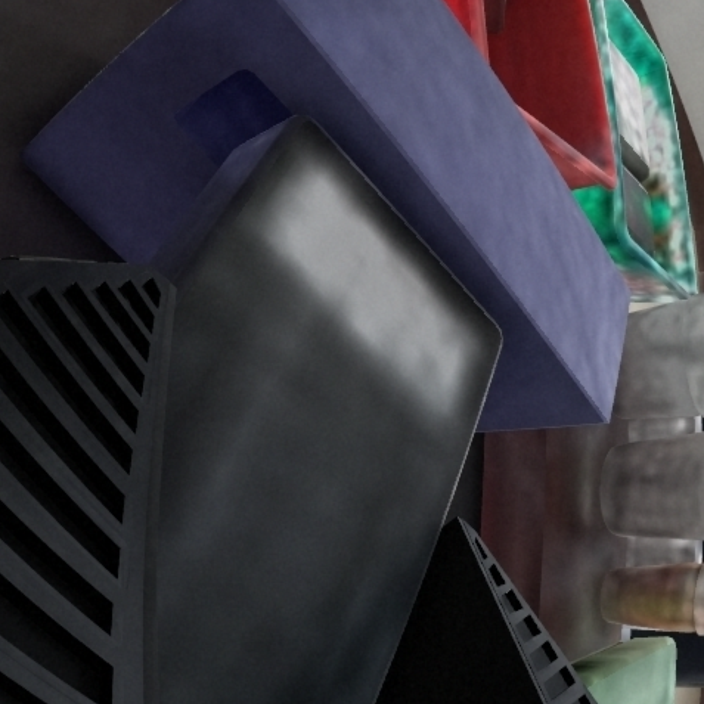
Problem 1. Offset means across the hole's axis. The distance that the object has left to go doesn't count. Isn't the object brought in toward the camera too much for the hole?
Yes
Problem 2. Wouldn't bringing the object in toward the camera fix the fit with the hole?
No
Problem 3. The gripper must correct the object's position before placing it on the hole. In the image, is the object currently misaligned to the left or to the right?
To the right
